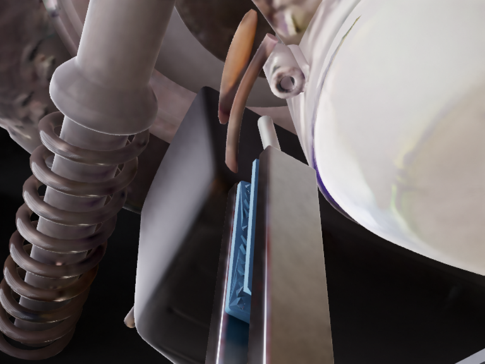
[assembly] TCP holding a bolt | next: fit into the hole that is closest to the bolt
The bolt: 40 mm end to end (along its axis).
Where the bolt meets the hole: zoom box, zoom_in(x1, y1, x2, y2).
zoom_in(220, 40, 360, 180)
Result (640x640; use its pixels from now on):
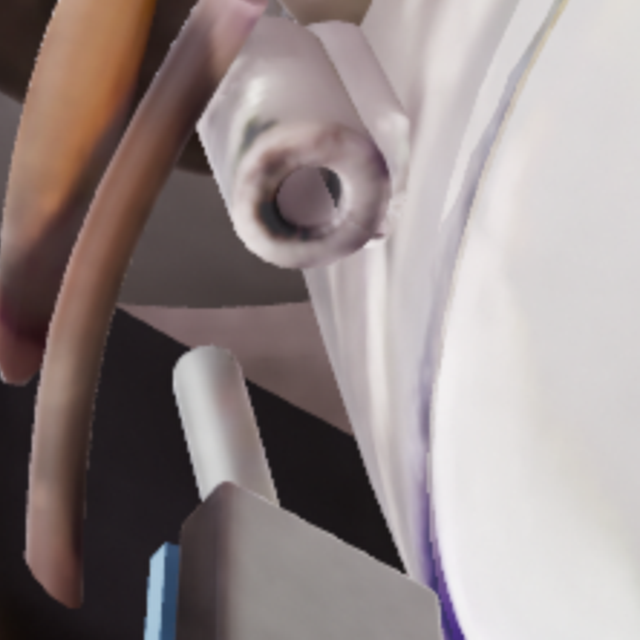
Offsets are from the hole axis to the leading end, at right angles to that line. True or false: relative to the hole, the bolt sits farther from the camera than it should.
True
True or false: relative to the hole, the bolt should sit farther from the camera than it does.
False
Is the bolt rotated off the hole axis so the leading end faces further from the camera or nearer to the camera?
Nearer
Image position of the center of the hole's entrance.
[312, 200]
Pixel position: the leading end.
[204, 368]
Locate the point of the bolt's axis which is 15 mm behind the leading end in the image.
[234, 482]
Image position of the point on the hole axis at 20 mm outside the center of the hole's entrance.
[358, 310]
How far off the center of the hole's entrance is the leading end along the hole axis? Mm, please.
16 mm
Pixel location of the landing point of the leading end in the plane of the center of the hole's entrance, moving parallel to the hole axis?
[177, 278]
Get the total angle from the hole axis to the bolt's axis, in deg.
7 deg
